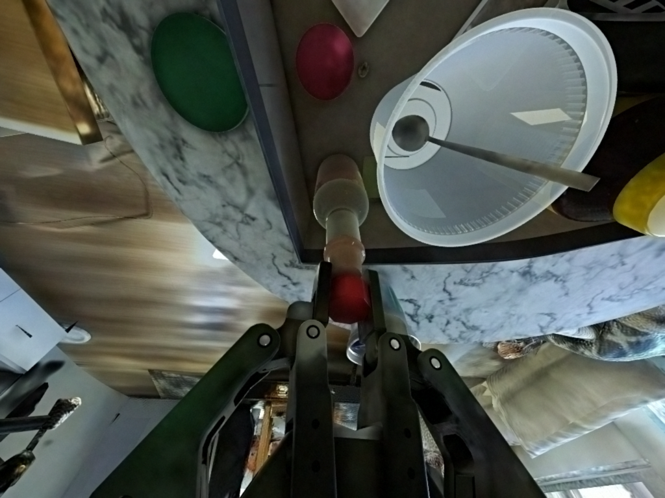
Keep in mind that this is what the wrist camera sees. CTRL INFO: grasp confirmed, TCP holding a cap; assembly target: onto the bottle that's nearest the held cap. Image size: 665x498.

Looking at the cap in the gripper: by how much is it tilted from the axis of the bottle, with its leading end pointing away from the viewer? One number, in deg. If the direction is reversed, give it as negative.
1

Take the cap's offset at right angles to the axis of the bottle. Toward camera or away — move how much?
7.6 mm toward the camera.

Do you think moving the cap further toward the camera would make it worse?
No

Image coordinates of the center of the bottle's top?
[346, 277]

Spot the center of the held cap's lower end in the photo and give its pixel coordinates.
[346, 289]

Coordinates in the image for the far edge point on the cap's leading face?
[347, 302]

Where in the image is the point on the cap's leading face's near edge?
[345, 274]

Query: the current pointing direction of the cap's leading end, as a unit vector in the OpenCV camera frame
[0.00, -0.60, 0.80]

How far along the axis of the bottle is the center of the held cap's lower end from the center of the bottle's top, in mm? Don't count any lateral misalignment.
2.3 mm

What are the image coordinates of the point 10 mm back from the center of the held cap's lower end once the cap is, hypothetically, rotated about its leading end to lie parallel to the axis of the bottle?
[347, 303]

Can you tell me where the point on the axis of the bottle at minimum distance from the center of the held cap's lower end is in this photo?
[346, 280]

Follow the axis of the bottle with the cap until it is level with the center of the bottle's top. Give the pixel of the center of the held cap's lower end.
[346, 286]
